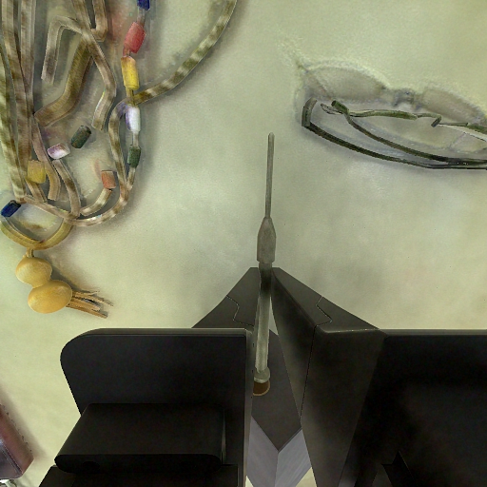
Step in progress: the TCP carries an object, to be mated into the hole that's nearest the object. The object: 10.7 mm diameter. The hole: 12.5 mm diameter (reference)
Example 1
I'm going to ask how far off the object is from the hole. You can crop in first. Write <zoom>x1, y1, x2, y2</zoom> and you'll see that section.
<zoom>190, 300, 300, 410</zoom>
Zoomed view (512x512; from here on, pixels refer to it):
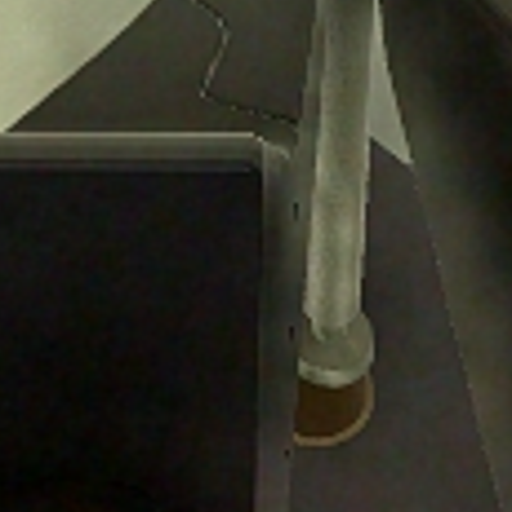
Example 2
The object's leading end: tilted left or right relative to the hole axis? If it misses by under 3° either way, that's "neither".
neither
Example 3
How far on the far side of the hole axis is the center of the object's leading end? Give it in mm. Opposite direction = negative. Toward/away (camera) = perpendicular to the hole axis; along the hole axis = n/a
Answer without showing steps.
2.5
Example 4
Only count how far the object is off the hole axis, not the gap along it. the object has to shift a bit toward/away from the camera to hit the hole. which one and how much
toward, 2.5 mm
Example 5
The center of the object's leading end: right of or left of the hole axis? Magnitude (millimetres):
right, 1.6 mm
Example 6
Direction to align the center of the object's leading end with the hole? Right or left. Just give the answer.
left
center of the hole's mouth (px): (312, 387)
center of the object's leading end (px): (328, 357)
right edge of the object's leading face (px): (371, 361)
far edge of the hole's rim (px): (315, 341)
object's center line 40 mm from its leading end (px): (341, 75)
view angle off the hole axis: 39°
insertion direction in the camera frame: [-0.02, 0.95, 0.32]
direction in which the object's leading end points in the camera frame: [-0.01, 0.95, 0.32]
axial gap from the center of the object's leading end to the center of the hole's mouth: 2.1 mm
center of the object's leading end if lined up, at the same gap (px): (313, 373)
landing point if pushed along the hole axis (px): (327, 370)
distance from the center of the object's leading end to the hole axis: 2.9 mm
